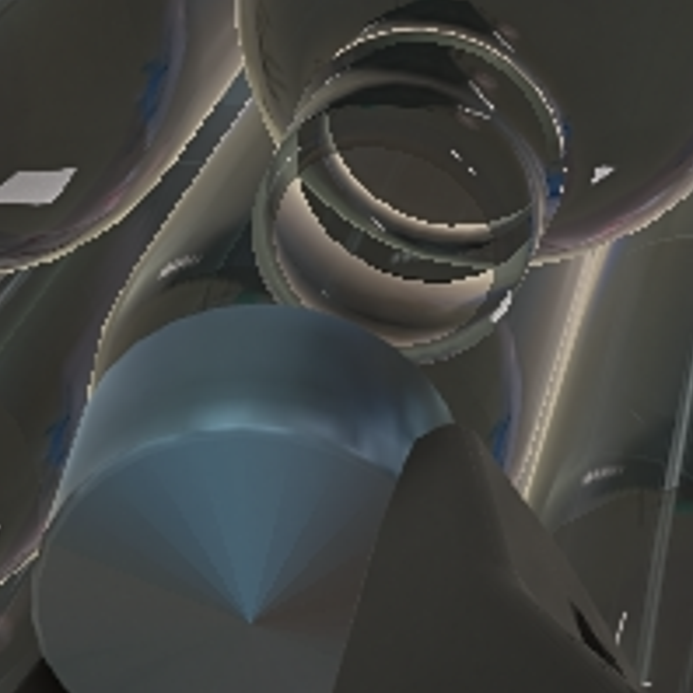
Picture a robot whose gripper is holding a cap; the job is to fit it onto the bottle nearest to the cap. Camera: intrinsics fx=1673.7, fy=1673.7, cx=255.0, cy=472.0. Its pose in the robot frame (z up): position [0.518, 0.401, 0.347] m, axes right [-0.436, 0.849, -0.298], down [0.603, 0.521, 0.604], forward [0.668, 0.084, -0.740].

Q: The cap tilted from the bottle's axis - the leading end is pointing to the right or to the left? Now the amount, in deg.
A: Left, 10°
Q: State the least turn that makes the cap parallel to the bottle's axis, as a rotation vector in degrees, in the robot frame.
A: [8, 13, 0]
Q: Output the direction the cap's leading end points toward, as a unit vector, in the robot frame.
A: [0.23, -0.14, -0.96]
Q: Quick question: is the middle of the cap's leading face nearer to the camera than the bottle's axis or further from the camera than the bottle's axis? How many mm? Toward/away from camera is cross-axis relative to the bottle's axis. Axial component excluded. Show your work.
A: Leading end at [267, 482], bottle at [382, 250]
Gap along the axis ≈ 36.3 mm
Pushed straight on, it lands at [389, 229]
Its miss has a component of 22.4 px nearer to the camera
Scale that way ≈ 9.67 px/mm
Offset = 22.4 / 9.67 = 2.3 mm
Final answer: Nearer, 2.3 mm
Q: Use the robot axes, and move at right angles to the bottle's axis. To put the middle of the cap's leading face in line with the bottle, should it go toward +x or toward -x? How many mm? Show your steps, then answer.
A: Move to the right ≈ 0.3 mm, along [-0.14, 0.99, 0.00]
Move further from the camera ≈ 2.3 mm, along [0.99, 0.14, 0.00]
x: 0.3 × -0.14 + 2.3 × 0.99 = 2.2 mm
Final answer: +x, 2.2 mm
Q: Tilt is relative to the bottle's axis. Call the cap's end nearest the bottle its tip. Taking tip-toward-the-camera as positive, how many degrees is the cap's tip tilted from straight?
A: -12 degrees
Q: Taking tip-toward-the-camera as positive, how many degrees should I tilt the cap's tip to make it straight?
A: 12 degrees
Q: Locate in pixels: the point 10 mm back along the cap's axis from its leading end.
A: [258, 561]
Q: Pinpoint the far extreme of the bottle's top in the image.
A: [333, 351]
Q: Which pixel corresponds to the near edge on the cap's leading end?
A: [338, 316]
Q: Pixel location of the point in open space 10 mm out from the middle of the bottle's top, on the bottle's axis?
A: [353, 311]
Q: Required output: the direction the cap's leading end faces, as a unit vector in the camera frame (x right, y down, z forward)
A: [0.07, -0.51, 0.85]
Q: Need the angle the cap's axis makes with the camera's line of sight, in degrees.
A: 32°
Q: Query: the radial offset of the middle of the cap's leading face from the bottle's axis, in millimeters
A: 2.3 mm
